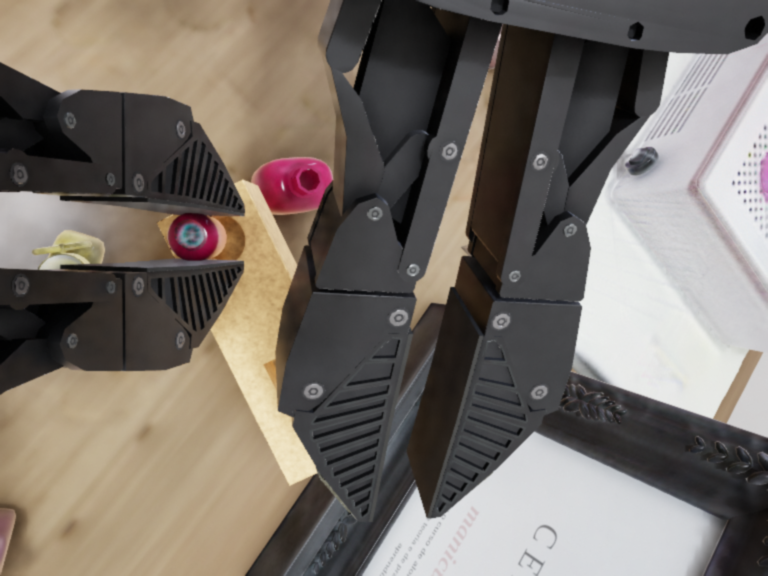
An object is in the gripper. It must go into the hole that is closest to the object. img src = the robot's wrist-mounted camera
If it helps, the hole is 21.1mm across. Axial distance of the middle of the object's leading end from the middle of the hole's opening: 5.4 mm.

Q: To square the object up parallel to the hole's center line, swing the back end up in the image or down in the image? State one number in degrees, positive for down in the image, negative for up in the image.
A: -0.1
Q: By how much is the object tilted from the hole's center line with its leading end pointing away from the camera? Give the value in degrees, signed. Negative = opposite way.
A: +13.2
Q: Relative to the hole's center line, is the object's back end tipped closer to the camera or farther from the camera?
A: closer
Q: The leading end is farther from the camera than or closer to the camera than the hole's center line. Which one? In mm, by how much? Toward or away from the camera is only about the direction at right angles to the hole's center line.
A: 5.0 mm farther
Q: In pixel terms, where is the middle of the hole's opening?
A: (220, 240)
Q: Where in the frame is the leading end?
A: (204, 237)
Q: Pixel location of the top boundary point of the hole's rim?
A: (220, 214)
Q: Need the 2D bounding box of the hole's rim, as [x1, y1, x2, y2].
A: [195, 214, 245, 265]
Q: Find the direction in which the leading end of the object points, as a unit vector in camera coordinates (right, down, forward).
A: [-0.20, -0.08, 0.98]
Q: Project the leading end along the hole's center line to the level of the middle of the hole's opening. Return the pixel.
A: (208, 237)
